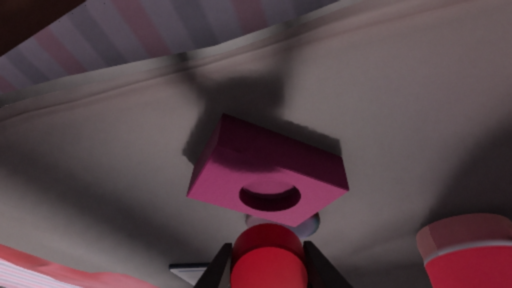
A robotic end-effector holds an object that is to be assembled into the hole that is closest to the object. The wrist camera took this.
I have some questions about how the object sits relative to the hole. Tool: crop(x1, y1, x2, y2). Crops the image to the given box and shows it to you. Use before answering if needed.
crop(170, 98, 360, 288)
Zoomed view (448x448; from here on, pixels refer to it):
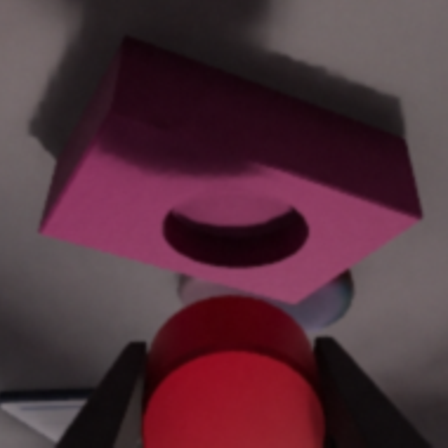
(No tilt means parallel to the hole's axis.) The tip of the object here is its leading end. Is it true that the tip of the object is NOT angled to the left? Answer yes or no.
no
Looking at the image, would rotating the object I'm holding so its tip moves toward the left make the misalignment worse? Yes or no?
Yes
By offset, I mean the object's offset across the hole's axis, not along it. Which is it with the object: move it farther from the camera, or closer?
Move it farther from the camera, 6.2 mm.
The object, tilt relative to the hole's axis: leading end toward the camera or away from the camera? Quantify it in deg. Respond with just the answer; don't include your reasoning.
Away, 34°
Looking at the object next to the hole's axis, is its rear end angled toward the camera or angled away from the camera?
Toward
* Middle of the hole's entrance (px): (234, 233)
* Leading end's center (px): (230, 371)
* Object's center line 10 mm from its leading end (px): (233, 412)
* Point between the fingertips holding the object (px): (230, 366)
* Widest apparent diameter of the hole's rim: 147 px
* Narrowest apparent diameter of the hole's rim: 76 px
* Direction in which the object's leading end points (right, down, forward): [0.01, -0.24, 0.97]
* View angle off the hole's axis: 59°
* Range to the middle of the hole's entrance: 13.7 cm
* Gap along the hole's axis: 0.0315 m
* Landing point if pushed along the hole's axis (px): (233, 217)
